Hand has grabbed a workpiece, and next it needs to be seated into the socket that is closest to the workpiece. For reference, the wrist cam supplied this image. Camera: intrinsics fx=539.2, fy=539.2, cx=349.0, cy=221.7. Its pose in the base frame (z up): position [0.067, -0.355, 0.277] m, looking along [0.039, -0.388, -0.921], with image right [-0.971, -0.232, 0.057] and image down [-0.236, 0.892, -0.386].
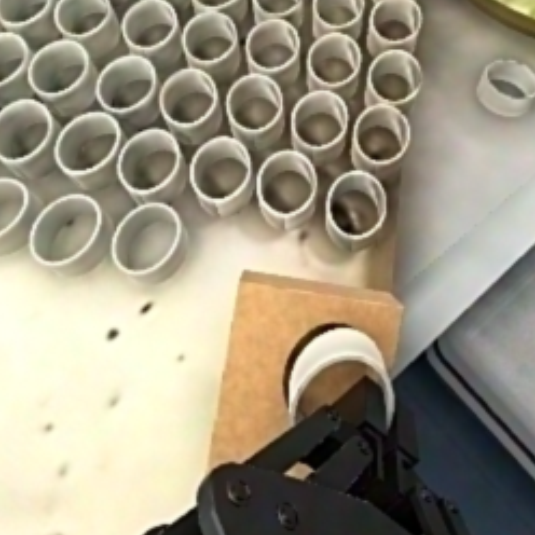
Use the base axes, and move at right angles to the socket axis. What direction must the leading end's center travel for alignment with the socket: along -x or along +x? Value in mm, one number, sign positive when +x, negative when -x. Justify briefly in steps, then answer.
Move right ≈ -2.0 mm, along [-0.86, -0.51, 0.06]
Move to the far side ≈ 2.2 mm, along [-0.48, 0.76, -0.44]
x: -2.0 × -0.86 + 2.2 × -0.48 = 0.7 mm
Answer: 0.7
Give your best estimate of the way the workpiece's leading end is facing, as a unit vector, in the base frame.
[0.18, -0.54, -0.82]
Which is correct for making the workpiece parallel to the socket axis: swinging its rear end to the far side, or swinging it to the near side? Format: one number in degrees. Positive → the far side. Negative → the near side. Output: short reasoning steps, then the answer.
If it were straight, the workpiece would be seen about 21° from end-on
It's seen about 28° from end-on
Its rear end leans 28 - 21 = 7° to the far side, so its leading end points to the near side
Answer: -7
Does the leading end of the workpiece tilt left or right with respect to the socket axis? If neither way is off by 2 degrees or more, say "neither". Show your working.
Leading end at [336, 381]
10 mm back along its center line: [339, 398]
If it were straight, that would be at [340, 393]
The difference has a component of 2.4 px left
At about 3.58 px/mm, that's 2.4 / 3.58 = 0.7 mm
Its rear end leans asin(0.7 / 10) = 4° that way, so its leading end points right
Answer: right
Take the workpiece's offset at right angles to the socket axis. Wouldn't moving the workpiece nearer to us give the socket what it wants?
No
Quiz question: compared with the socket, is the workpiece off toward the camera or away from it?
Toward it
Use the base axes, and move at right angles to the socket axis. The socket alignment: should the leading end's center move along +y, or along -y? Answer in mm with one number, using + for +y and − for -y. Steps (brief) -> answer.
Move right ≈ -2.0 mm, along [-0.86, -0.51, 0.06]
Move to the far side ≈ 2.2 mm, along [-0.48, 0.76, -0.44]
y: -2.0 × -0.51 + 2.2 × 0.76 = 2.7 mm
Answer: 2.7
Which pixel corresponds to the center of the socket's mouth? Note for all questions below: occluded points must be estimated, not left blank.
[328, 376]
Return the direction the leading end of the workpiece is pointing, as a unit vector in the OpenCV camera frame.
[-0.10, -0.20, 0.97]
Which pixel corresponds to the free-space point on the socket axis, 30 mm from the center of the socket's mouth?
[338, 414]
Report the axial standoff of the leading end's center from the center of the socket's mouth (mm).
12.4 mm
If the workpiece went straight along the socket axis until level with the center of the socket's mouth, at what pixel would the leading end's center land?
[332, 367]
